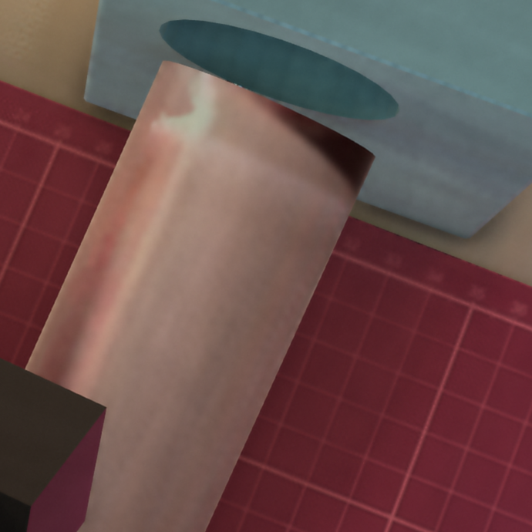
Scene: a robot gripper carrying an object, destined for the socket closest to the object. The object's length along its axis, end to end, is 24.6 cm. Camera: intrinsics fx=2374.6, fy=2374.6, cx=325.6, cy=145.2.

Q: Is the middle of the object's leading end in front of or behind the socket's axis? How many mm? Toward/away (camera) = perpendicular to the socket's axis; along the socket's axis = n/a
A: 0.5 mm in front
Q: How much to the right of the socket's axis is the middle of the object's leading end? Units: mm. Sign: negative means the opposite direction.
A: 0.6
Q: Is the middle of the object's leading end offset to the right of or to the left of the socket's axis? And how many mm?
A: 0.6 mm right
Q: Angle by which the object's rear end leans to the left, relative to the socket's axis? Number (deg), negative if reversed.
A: 4.5
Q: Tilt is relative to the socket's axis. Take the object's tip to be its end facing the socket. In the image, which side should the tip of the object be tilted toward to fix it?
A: Left
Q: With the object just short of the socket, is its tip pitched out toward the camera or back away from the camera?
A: Out toward the camera
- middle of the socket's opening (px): x=279, y=71
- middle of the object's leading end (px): x=268, y=109
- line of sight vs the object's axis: 84.8 degrees
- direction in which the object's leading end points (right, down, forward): [0.40, -0.91, 0.09]
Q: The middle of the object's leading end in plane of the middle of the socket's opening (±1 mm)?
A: no
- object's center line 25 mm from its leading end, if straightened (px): x=225, y=231
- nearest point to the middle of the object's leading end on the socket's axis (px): x=265, y=108
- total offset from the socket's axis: 0.8 mm
